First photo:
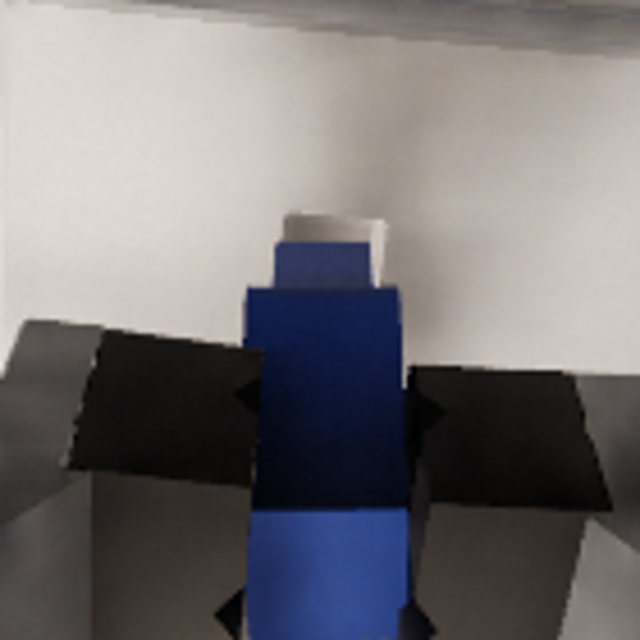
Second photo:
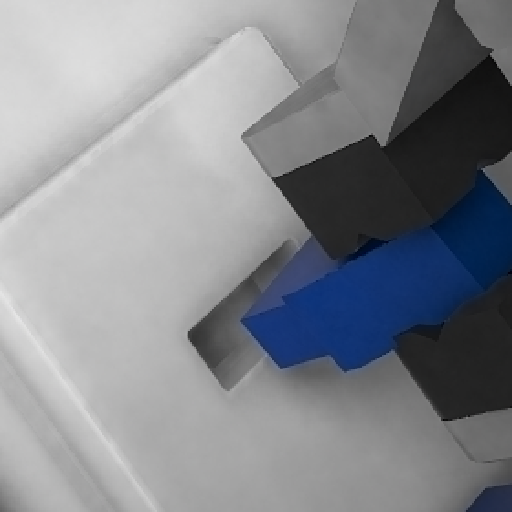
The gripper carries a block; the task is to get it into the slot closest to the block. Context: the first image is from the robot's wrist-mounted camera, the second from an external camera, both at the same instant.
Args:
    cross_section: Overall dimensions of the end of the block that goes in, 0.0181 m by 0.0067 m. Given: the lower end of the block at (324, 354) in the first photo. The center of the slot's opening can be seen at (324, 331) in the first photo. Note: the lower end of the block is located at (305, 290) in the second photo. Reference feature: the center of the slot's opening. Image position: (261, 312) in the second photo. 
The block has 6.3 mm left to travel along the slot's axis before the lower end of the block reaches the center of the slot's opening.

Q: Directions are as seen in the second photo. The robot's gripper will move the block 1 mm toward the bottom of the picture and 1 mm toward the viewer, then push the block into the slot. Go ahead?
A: Not yet. Twist the block 5° clockwise, as seen from its rear end. Then make that move, and slide it straight in.
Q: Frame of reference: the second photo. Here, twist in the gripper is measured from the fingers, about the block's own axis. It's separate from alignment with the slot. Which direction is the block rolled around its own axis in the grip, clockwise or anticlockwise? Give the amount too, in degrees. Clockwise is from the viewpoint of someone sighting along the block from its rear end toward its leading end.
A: Anticlockwise, 6°
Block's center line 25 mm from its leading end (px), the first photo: (326, 568)
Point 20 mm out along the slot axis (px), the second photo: (385, 270)
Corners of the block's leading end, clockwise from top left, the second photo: (328, 215), (367, 261), (281, 369), (239, 320)
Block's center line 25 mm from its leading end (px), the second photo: (475, 230)
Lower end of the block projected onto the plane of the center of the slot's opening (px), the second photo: (268, 302)
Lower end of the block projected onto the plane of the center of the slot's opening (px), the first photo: (323, 313)
